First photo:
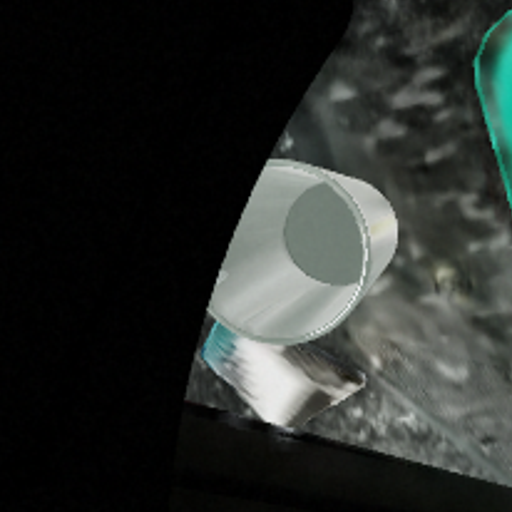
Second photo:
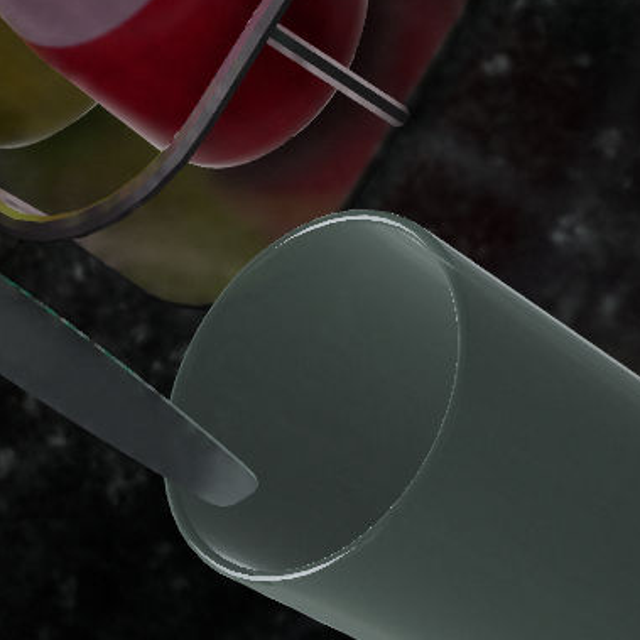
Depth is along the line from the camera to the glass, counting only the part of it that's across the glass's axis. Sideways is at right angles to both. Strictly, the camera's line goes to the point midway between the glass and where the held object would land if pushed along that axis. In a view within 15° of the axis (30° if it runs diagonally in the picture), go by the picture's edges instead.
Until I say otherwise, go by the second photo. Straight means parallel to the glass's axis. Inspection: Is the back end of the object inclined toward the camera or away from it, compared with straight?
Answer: The back end is inclined 2.8° away from the camera.

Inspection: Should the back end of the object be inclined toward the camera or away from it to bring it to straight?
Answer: The back end should be inclined 2.8° toward the camera.

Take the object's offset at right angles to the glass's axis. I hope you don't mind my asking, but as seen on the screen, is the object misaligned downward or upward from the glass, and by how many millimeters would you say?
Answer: Downward, 20.4 mm

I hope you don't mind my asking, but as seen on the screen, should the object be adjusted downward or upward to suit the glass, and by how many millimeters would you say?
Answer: Upward, 20.4 mm

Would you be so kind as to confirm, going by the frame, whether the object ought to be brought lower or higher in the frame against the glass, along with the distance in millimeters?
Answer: Higher, 20.4 mm

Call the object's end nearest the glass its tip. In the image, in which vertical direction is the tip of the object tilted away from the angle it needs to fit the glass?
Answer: Down

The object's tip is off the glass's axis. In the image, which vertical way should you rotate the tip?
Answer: Up

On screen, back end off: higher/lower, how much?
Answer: Higher, 4.4°
